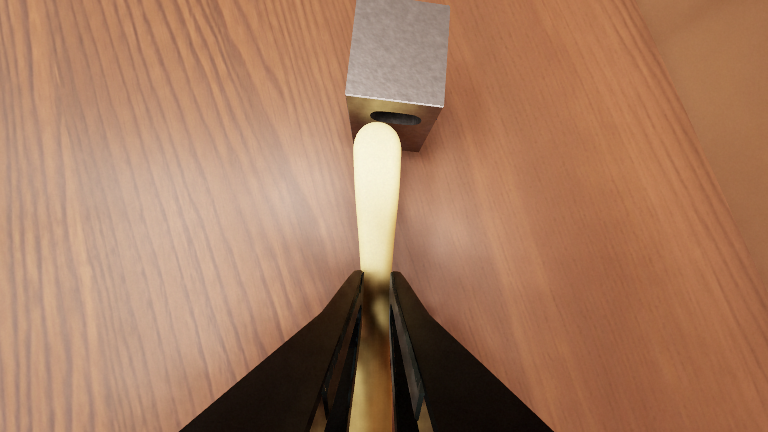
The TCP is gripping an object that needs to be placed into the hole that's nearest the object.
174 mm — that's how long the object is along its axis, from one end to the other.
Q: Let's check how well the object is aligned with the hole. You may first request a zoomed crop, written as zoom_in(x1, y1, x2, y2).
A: zoom_in(290, 80, 500, 290)
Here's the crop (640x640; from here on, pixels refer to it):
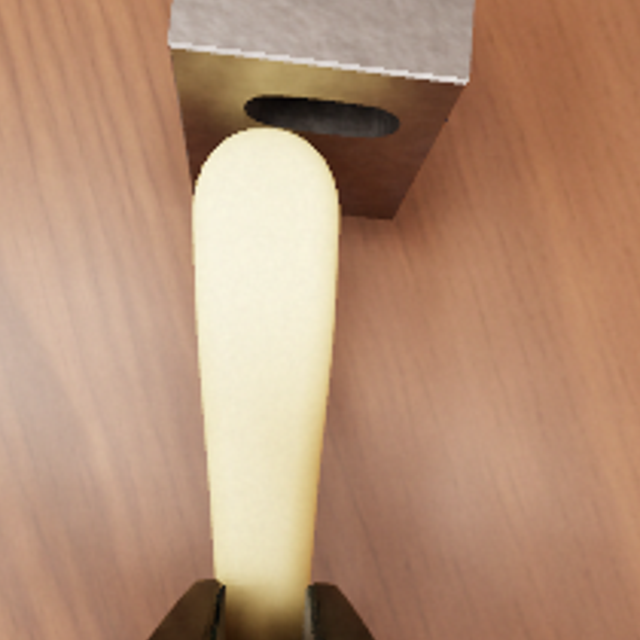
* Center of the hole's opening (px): [322, 117]
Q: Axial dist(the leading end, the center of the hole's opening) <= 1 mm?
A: Yes
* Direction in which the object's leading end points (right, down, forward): [0.00, -0.99, 0.12]
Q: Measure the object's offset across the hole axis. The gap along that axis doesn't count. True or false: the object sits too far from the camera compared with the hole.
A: True
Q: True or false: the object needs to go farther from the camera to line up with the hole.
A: False
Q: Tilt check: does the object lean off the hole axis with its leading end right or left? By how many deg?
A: 5.4° left
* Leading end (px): [266, 131]
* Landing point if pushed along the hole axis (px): [266, 130]
